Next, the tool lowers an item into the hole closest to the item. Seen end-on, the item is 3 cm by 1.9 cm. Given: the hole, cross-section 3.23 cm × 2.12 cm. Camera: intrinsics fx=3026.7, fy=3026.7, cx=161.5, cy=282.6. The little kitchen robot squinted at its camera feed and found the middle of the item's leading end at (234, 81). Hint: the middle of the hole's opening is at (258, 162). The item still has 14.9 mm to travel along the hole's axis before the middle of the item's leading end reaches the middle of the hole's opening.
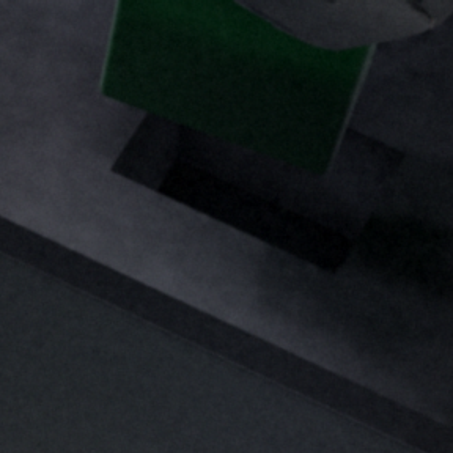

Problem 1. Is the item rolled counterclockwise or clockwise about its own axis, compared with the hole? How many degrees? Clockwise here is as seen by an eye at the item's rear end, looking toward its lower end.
counterclockwise, 9 degrees
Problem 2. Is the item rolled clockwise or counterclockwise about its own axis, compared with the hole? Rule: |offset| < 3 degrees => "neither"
counterclockwise
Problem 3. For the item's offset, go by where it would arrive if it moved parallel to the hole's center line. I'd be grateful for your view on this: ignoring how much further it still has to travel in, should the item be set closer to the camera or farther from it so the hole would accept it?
closer
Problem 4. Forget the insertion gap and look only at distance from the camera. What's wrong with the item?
Too far from the camera.
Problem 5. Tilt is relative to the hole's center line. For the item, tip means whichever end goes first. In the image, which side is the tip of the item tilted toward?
Left
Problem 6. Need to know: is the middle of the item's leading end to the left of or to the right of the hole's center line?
left
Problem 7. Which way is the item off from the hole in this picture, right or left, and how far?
Left, 4.2 mm
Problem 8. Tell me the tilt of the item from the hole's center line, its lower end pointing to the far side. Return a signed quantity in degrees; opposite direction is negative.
+1
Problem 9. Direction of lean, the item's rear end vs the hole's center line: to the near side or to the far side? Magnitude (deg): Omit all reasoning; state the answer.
near side, 1 degree
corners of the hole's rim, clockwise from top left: (185, 53), (408, 153), (335, 276), (108, 170)
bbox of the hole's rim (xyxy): [108, 53, 408, 276]
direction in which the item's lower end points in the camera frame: [-0.13, 0.50, 0.86]
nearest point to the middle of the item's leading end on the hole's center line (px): (267, 93)
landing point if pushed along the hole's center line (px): (227, 149)
